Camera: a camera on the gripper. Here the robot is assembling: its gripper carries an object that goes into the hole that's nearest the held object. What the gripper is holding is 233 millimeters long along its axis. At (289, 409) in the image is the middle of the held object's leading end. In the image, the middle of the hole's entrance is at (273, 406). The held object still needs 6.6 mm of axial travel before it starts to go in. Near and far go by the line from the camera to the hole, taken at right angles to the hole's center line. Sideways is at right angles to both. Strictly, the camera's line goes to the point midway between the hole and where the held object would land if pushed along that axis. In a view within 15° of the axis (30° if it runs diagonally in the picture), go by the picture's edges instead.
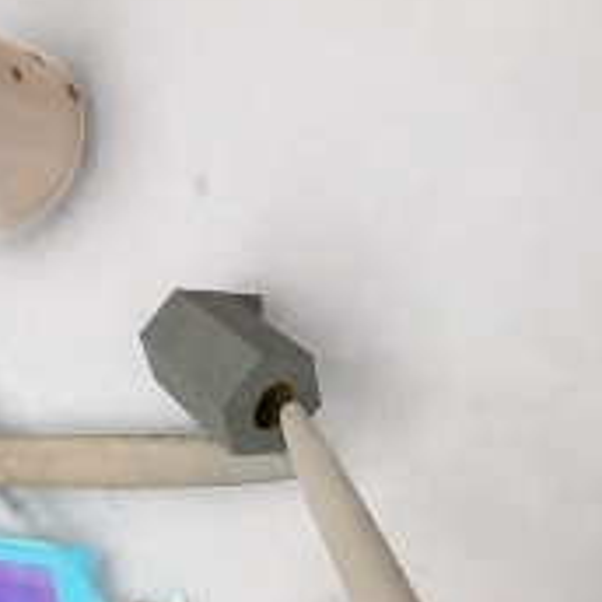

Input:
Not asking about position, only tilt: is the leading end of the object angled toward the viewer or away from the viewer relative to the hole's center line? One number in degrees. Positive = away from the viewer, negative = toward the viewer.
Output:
+10

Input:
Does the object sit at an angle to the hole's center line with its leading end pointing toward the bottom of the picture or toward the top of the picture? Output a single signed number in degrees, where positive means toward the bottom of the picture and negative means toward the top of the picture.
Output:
-15

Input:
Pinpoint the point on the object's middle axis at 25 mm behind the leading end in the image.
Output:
(314, 461)

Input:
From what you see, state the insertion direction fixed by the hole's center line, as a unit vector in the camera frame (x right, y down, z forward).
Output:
[-0.62, -0.42, 0.66]

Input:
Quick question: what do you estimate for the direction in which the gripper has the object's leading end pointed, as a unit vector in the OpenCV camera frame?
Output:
[-0.34, -0.52, 0.78]

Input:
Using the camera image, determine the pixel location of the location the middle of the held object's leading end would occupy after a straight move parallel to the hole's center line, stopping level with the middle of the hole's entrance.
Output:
(276, 399)
